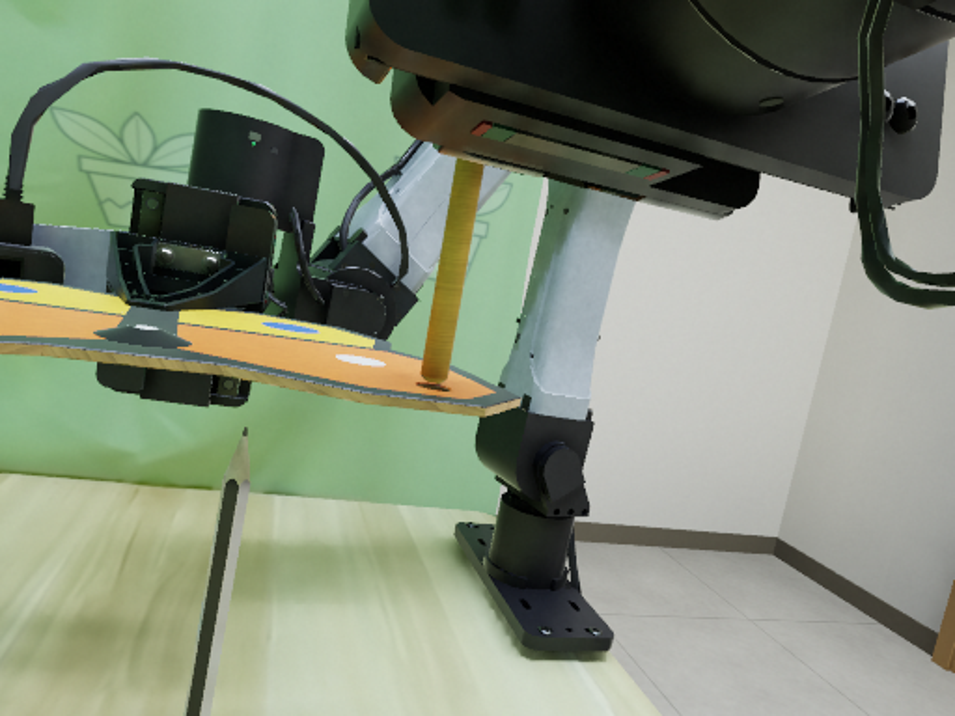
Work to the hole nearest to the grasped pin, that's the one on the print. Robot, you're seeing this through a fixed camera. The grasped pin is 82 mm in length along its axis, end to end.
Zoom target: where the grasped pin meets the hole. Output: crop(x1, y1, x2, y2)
crop(310, 240, 500, 430)
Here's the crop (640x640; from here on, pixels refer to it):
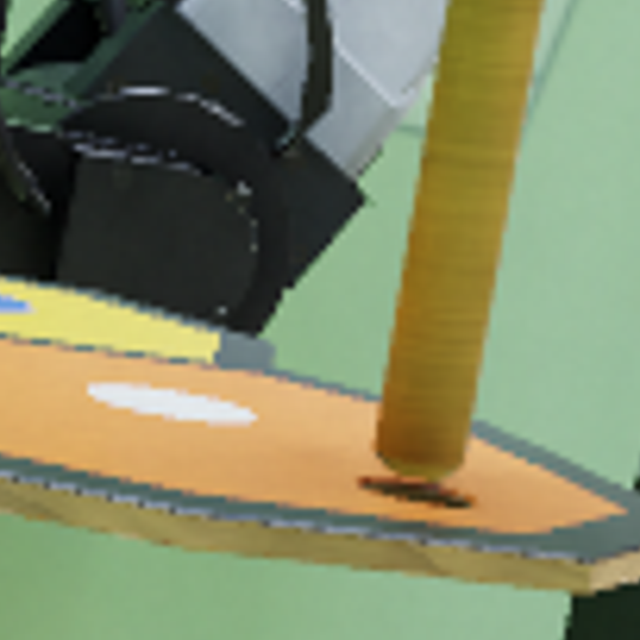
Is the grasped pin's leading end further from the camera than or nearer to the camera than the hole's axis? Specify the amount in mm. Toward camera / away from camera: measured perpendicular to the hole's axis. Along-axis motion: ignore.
Hard to tell from this view: probably between 9.0 mm nearer and 5.0 mm further. A closer look or another angle would help.
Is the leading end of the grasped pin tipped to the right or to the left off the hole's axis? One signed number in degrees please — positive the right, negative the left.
1
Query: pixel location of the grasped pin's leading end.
(415,474)
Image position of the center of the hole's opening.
(417,493)
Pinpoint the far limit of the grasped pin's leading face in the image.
(417,466)
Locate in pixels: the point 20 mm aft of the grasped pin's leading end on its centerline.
(455,241)
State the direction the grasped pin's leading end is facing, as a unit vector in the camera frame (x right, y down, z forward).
[-0.17, 0.98, 0.12]
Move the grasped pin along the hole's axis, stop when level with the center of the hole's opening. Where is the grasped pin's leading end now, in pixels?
(412,489)
